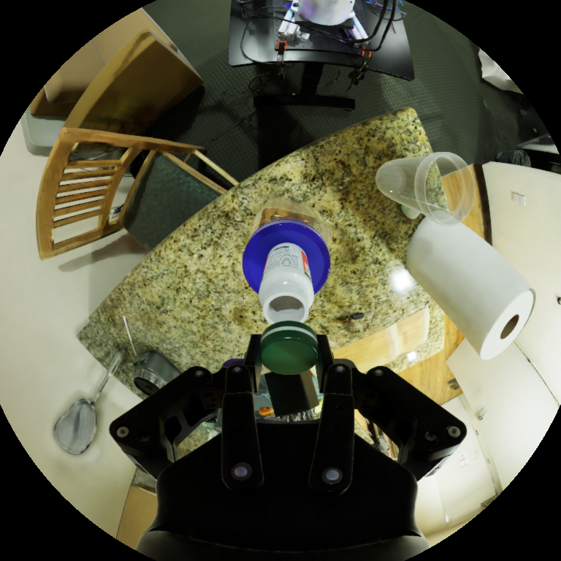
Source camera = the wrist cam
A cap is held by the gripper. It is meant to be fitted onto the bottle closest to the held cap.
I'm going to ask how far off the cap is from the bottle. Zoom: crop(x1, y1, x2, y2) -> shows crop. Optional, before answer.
crop(220, 290, 320, 390)
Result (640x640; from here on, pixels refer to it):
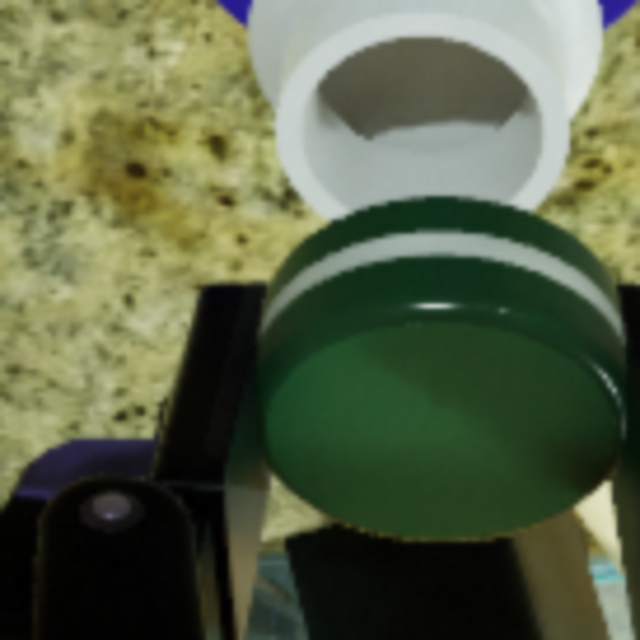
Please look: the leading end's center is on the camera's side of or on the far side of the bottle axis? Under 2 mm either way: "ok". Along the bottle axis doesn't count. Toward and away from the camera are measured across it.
ok
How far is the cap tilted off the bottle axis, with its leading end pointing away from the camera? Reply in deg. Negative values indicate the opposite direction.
-2
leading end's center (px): [442, 331]
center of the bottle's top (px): [422, 138]
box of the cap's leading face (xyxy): [262, 196, 623, 442]
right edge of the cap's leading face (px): [622, 332]
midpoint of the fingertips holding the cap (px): [442, 354]
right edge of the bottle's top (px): [571, 139]
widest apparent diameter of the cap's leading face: 360 px
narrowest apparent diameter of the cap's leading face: 245 px
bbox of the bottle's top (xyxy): [276, 12, 571, 249]
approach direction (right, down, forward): [0.04, -0.48, 0.88]
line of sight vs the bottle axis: 37°
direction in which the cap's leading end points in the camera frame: [0.05, -0.50, 0.87]
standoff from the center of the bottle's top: 35.6 mm
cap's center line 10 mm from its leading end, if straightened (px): [442, 400]
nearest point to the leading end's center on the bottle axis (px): [417, 336]
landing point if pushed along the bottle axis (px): [443, 132]
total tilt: 2°
